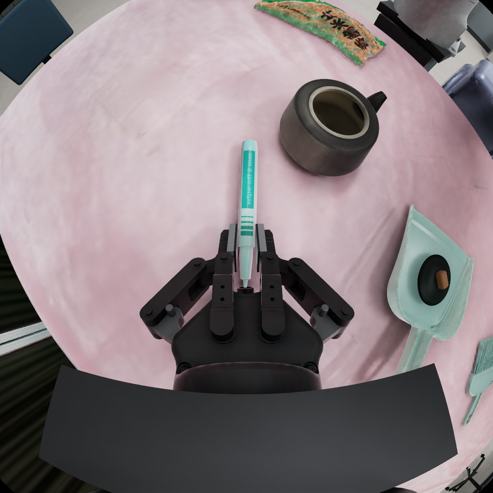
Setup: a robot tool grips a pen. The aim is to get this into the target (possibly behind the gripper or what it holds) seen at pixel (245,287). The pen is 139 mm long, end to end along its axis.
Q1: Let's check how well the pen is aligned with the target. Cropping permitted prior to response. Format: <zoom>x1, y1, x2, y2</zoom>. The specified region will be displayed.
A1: <zoom>200, 220, 300, 320</zoom>
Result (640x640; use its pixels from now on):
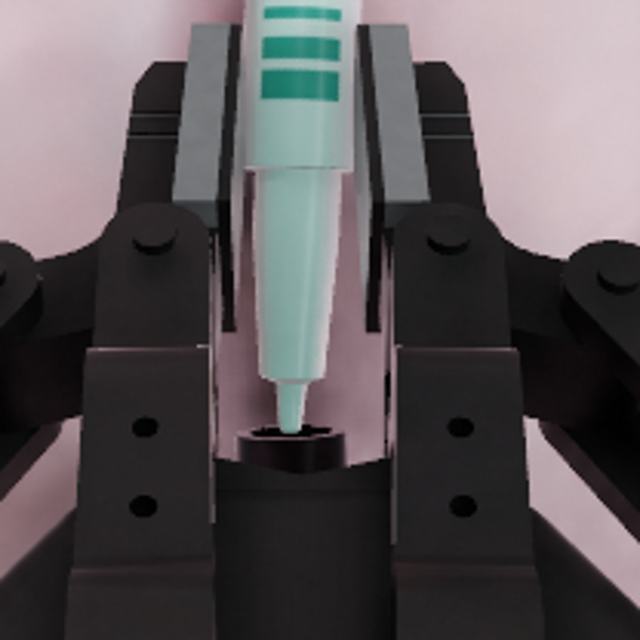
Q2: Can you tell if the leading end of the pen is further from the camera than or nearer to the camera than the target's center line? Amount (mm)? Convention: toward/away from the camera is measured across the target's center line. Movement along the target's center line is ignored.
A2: Hard to tell from this view: somewhere between 13 mm nearer and 1 mm further. A closer look or another angle would help.
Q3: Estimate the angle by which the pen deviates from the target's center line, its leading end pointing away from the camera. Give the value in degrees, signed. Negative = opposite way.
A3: -1
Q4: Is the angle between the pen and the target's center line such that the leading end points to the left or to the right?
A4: left
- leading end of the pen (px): [289, 432]
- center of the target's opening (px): [290, 431]
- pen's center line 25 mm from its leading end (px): [295, 254]
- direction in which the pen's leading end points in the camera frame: [-0.03, 1.00, -0.05]
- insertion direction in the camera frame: [0.04, 1.00, -0.04]
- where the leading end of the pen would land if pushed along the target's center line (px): [290, 438]
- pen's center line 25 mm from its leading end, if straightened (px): [283, 254]
